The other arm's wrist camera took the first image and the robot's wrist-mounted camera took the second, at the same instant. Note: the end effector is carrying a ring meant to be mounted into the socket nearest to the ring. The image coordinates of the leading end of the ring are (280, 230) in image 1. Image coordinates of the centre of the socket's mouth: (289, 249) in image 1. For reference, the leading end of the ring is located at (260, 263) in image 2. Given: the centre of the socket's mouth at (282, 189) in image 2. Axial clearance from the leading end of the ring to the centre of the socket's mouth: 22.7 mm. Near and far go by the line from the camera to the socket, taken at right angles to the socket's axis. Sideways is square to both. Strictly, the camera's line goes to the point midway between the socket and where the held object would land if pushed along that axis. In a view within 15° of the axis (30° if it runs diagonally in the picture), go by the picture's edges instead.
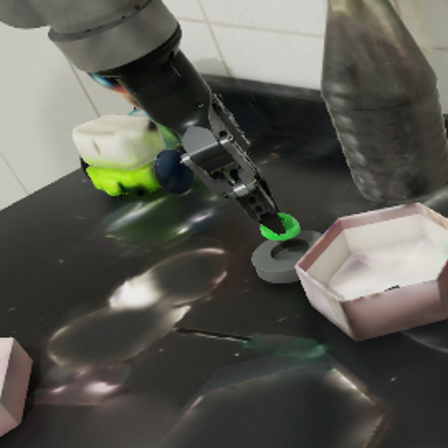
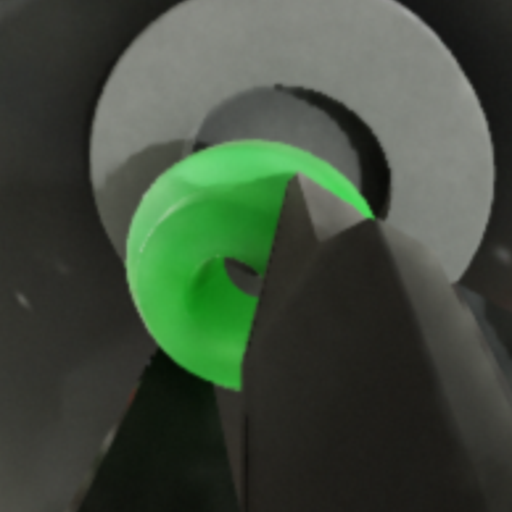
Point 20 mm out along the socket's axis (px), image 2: (260, 248)
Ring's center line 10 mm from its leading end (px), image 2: (234, 291)
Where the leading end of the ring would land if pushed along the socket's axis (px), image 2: (285, 194)
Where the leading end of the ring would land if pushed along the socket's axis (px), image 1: (288, 249)

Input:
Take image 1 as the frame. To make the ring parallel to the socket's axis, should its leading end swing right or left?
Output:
Right

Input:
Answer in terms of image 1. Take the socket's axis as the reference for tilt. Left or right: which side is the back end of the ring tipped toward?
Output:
Right
